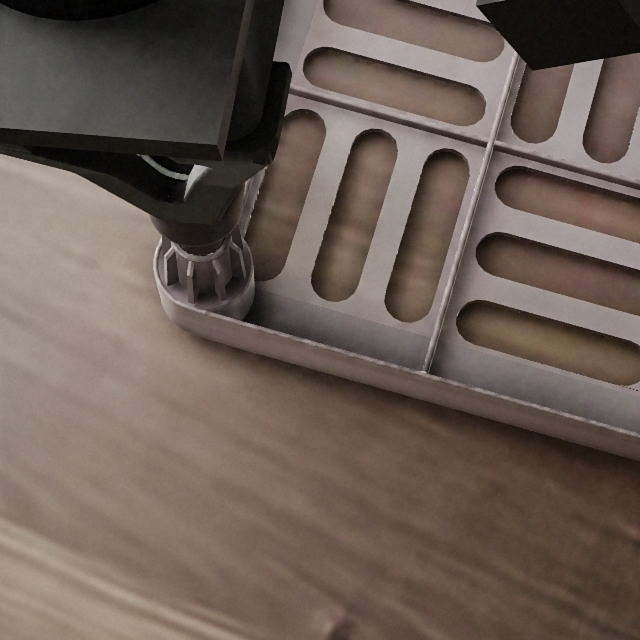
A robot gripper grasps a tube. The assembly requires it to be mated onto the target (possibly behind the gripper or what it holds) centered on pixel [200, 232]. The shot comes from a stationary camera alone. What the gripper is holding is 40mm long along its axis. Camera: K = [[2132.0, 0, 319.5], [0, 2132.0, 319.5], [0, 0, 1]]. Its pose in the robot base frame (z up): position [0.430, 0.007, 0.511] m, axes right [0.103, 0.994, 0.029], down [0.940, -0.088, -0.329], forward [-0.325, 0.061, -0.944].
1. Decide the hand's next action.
Swing the tube's top 4.3° closer to the camera, pivoting on its leading end. Shift the tube 6.1 mm closer to the camera. Then push it straight on.
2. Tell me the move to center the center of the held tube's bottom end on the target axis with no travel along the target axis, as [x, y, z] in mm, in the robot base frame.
[6.2, 0.9, 0.0]
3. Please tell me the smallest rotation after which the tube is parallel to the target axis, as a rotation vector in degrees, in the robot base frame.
[2, 4, 0]
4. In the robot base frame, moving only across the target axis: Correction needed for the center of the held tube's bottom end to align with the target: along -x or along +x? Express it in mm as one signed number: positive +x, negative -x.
+6.2
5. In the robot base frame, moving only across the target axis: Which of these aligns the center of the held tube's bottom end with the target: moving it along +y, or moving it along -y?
+y
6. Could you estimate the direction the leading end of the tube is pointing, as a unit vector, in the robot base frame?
[0.07, -0.03, -1.00]
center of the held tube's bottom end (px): (194, 206)
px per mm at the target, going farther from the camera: 3.9
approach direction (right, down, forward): [-0.03, 0.33, 0.94]
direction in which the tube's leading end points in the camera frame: [-0.05, 0.40, 0.92]
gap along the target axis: 1.4 mm
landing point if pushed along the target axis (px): (195, 208)
